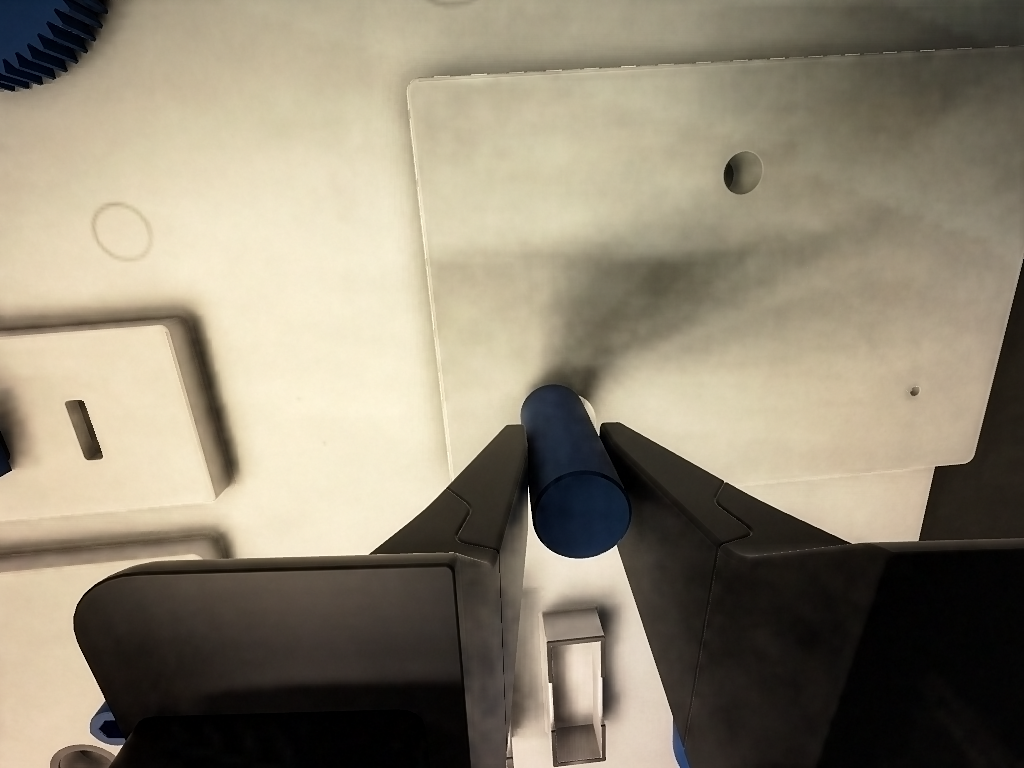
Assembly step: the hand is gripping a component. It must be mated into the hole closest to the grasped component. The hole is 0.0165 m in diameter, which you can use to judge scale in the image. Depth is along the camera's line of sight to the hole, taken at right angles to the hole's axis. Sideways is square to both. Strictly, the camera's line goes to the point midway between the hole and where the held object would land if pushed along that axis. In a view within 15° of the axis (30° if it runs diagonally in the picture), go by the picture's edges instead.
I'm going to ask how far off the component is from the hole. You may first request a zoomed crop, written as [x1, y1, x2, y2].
[430, 340, 670, 580]
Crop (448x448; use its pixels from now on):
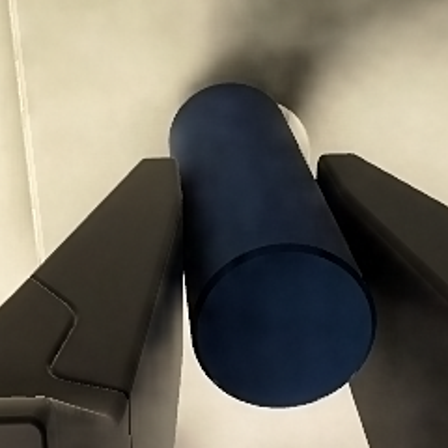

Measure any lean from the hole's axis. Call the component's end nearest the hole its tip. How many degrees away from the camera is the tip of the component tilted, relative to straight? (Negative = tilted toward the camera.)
2.7°

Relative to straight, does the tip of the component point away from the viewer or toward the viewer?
away
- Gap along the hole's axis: 3 mm
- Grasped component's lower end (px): [228, 139]
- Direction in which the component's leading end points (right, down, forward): [-0.02, -0.29, 0.96]

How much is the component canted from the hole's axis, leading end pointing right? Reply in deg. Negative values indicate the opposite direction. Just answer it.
+1.8

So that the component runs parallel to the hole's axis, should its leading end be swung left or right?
Left
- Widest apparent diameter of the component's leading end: 120 px
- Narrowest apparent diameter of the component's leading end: 112 px
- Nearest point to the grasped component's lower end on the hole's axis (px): [252, 162]
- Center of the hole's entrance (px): [249, 155]
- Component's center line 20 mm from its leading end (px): [245, 198]
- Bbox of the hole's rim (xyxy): [190, 98, 308, 209]
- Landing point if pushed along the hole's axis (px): [225, 132]

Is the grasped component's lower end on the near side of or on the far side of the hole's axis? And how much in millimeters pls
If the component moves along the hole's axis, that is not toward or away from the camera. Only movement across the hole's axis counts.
Near side, 5 mm
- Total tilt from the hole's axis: 3.2°
